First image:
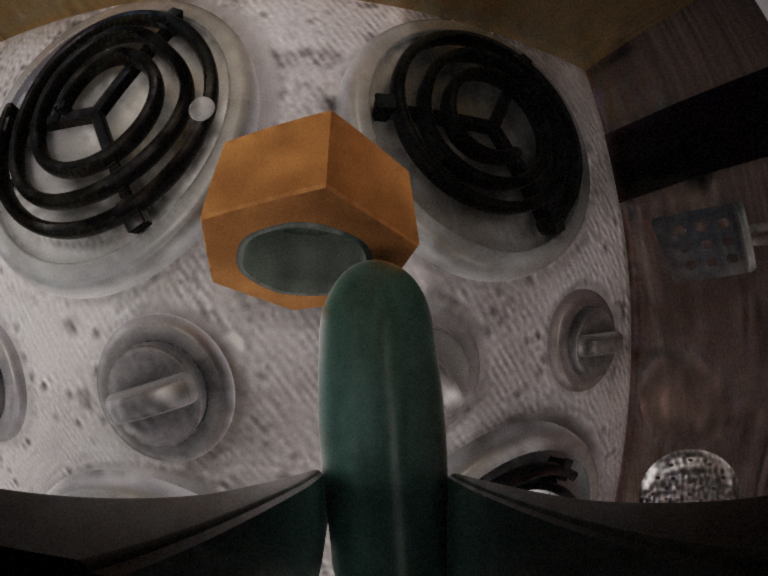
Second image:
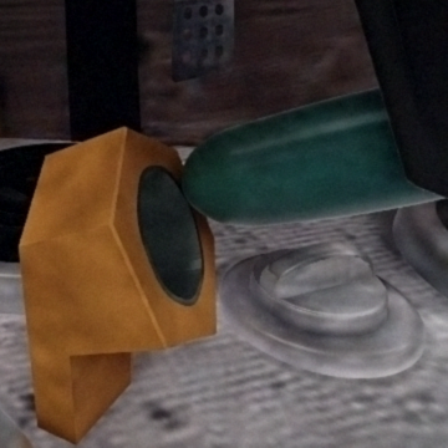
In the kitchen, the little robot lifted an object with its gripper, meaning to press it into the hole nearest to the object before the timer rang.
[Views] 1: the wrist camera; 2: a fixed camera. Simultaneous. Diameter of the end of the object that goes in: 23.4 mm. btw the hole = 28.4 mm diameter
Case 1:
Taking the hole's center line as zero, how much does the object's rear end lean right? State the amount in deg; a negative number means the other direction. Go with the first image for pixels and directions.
0.6
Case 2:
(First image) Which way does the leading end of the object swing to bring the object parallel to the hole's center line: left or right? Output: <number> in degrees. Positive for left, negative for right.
-0.6
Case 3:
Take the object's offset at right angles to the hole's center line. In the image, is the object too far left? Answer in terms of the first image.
No
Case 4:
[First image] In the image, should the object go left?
Yes
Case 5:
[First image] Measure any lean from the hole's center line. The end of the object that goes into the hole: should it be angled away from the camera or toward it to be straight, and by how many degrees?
Away from the camera, 3.4°
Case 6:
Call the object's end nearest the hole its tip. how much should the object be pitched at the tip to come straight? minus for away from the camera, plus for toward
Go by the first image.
-3.4°
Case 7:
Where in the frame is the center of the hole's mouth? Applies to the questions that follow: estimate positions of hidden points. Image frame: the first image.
(304,265)
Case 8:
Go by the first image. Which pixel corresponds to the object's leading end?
(372,264)
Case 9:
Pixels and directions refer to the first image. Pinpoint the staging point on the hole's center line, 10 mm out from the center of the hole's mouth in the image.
(302,306)
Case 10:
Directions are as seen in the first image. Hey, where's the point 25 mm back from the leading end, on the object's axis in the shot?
(379,378)
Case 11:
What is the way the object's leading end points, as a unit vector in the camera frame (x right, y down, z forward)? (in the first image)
[-0.06, -0.91, 0.40]
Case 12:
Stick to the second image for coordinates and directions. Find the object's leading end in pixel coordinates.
(184,187)
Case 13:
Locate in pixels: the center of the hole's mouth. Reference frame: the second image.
(173,232)
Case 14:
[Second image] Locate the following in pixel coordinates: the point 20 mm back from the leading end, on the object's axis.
(271,169)
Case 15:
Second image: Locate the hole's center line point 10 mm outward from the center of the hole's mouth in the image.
(217,223)
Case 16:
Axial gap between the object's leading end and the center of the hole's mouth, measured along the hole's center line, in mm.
1 mm
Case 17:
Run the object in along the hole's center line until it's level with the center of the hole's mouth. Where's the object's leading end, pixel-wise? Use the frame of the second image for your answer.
(181,188)
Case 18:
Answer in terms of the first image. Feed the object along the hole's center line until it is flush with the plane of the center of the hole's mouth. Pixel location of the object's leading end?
(372,261)
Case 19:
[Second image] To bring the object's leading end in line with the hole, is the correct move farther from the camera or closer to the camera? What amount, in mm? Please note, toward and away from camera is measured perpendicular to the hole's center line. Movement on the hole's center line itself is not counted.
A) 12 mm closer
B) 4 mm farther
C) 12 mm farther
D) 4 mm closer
A
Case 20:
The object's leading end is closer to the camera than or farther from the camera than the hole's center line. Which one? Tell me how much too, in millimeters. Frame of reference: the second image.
12 mm farther
